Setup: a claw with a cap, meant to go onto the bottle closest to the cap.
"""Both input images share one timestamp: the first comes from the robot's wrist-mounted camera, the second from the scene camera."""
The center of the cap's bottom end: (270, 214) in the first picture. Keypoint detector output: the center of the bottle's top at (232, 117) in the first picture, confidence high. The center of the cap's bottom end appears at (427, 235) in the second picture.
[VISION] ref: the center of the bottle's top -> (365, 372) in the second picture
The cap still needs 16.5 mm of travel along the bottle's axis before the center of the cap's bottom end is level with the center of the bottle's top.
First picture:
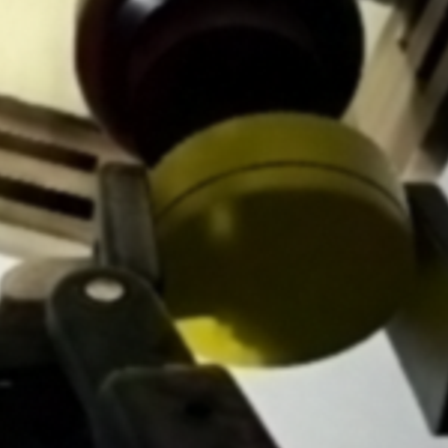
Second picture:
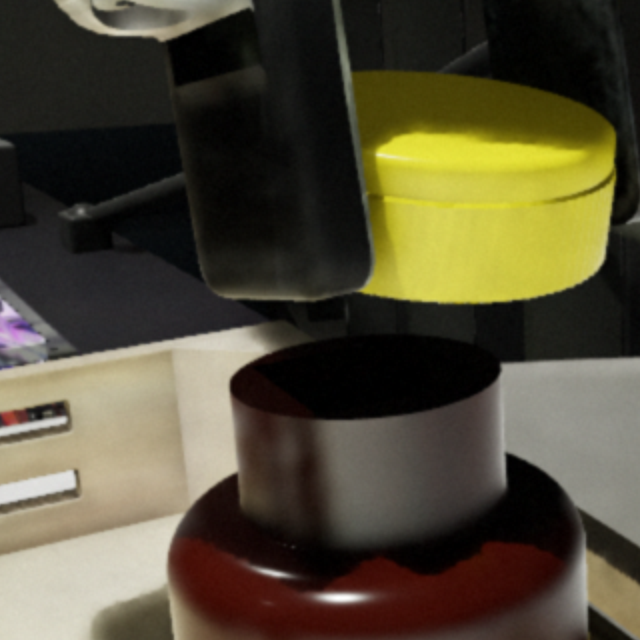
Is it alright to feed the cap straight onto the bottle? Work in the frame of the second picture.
No. Swing the cap's back end 7° to the left and 8° away from the viewer, pivoting on its leading end. Shift the cap 8 mm to the left and 2 mm away from the viewer. Then guide it straight on.
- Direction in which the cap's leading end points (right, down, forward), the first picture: [0.03, -0.69, 0.73]
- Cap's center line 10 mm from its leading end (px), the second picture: (434, 149)
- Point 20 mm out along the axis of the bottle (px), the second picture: (354, 205)
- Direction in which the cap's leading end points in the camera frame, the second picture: [-0.08, 0.92, 0.39]
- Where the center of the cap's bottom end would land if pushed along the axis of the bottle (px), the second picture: (434, 373)
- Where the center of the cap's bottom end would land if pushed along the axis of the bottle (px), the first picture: (258, 155)
